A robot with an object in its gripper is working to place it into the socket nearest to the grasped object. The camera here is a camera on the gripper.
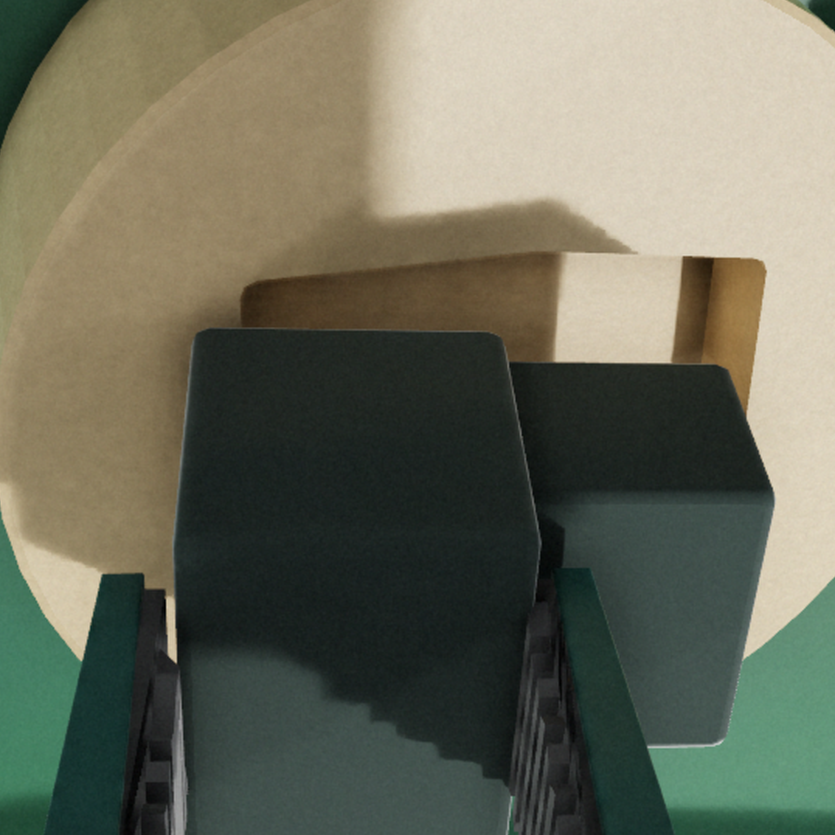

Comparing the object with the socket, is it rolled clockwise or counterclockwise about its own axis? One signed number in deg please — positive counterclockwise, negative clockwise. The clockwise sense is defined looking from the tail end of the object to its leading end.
-2

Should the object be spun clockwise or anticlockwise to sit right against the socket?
anticlockwise

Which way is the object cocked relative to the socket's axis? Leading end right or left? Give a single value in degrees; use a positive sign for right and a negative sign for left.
10

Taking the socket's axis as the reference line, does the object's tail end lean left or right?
left

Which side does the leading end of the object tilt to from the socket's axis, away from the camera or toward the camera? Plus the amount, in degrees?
away, 4°

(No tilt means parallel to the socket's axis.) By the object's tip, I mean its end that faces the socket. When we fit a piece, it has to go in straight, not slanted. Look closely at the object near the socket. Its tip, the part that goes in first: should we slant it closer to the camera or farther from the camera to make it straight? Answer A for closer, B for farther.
A
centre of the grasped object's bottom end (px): x=457, y=487
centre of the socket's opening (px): x=509, y=425
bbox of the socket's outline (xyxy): [241, 252, 764, 612]
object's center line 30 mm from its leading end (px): x=479, y=658
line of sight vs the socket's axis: 39°
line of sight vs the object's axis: 38°
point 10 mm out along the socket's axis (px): x=532, y=471
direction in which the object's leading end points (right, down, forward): [-0.12, -0.56, 0.82]
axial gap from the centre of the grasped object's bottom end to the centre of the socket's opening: 9.4 mm
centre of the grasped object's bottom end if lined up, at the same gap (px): x=531, y=468
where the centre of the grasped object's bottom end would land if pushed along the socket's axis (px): x=438, y=443
